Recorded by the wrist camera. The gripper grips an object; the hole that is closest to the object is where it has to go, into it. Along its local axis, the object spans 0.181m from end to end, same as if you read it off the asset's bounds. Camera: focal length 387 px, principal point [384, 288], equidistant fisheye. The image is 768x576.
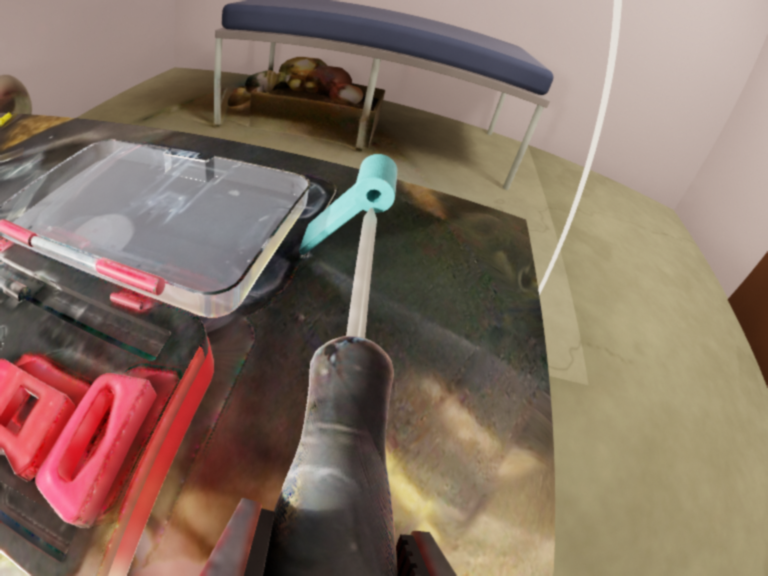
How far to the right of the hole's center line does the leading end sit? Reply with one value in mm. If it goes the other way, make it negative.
-0.1
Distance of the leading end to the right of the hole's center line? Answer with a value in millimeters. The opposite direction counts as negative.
-0.1
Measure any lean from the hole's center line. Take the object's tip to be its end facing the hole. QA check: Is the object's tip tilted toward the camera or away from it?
The tip is tilted 2° away from the camera.
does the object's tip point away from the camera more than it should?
yes
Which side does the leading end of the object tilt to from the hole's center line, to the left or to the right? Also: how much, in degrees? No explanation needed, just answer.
1 degree left
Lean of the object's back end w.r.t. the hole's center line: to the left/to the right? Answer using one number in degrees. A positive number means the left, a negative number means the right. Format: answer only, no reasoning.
-1
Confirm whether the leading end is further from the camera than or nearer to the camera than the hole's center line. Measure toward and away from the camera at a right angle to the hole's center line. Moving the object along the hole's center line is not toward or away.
further
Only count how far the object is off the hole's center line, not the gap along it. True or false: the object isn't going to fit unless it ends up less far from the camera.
True
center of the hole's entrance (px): [374, 196]
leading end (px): [371, 209]
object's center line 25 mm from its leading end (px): [366, 243]
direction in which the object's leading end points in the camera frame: [0.06, -0.69, 0.73]
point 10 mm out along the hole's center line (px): [371, 208]
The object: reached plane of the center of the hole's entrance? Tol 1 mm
yes
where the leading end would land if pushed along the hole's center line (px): [371, 208]
